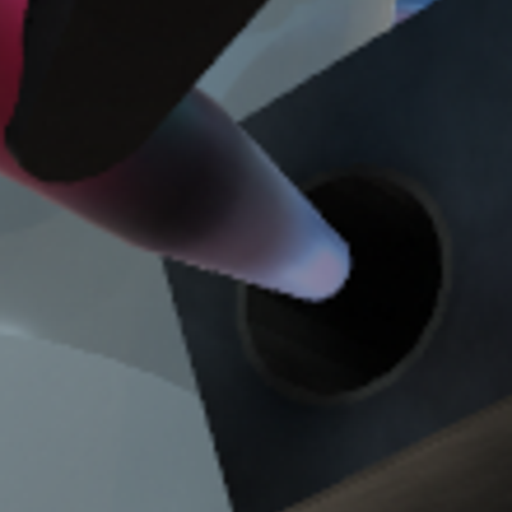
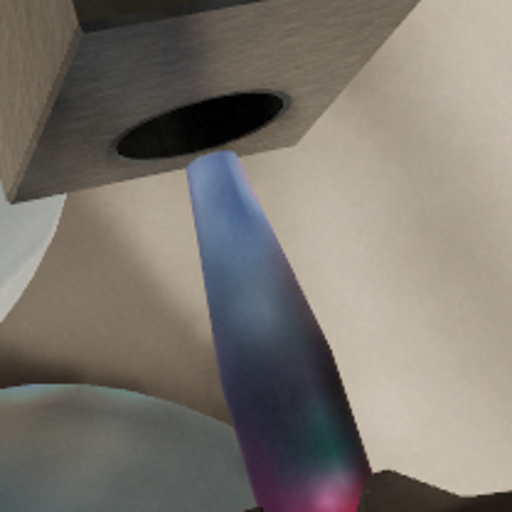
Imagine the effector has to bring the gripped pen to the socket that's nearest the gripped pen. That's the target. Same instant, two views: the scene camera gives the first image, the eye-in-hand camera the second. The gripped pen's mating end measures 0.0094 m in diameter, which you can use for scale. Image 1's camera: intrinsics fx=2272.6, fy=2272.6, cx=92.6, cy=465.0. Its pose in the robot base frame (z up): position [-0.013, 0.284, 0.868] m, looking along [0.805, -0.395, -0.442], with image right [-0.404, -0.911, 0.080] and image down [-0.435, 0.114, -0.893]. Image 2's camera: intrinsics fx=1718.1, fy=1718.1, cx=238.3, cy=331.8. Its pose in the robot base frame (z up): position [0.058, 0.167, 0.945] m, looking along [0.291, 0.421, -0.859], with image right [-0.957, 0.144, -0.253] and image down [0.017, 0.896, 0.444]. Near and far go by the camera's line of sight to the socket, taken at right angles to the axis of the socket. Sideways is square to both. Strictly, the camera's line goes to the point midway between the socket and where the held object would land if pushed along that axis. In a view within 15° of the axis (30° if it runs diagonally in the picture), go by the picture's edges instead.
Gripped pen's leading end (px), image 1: (319, 267)
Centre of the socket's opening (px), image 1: (340, 284)
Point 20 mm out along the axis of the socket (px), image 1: (159, 188)
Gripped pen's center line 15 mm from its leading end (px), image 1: (195, 188)
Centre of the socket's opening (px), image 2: (200, 127)
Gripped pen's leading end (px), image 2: (210, 161)
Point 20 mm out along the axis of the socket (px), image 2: (266, 356)
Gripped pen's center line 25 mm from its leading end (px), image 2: (301, 448)
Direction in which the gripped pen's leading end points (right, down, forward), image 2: [-0.29, -0.93, 0.20]
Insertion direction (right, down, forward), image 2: [-0.28, -0.95, 0.15]
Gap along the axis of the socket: 3.2 mm
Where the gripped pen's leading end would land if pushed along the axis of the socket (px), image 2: (200, 126)
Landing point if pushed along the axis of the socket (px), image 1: (345, 280)

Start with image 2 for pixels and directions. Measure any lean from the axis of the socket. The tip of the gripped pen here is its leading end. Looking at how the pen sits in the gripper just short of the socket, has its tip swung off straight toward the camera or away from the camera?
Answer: Its tip has swung 3.1° away from the camera.

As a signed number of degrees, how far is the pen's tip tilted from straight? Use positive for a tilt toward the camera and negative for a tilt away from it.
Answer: -3.1°

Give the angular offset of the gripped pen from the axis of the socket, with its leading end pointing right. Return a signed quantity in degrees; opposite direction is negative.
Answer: -1.2

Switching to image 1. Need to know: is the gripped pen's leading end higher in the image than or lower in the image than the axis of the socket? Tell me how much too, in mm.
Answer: Higher, 0.3 mm
